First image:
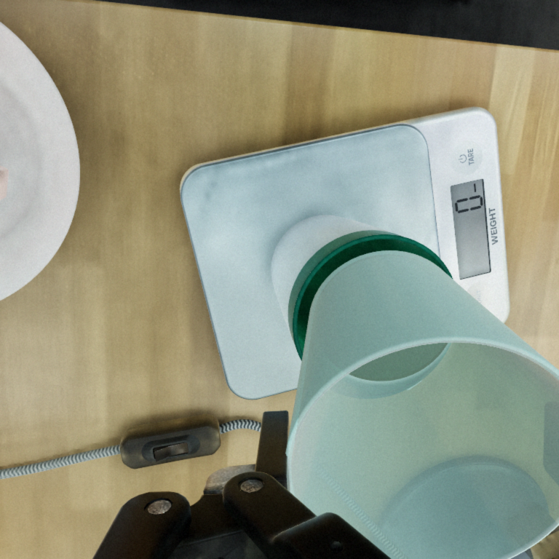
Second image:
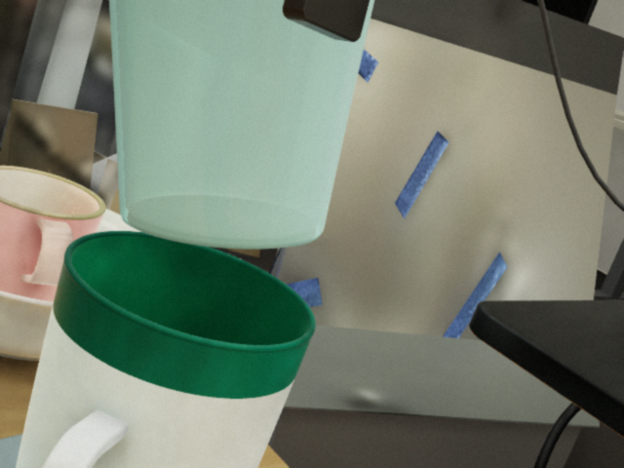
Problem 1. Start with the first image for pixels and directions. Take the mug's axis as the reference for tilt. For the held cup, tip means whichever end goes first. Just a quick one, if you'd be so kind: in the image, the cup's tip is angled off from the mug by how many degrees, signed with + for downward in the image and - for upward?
-8°

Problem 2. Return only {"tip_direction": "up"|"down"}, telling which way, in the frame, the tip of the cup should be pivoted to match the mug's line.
{"tip_direction": "down"}

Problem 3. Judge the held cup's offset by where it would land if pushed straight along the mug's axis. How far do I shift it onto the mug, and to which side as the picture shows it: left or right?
4.2 mm to the right

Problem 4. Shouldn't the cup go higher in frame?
No

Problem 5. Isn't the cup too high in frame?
Yes

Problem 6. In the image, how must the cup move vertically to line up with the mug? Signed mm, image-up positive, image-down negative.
-6.8 mm

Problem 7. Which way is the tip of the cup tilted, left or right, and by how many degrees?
Right, 11 degrees

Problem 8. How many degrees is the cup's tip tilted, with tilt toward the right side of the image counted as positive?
11°

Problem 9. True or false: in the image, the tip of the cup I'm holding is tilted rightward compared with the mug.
True
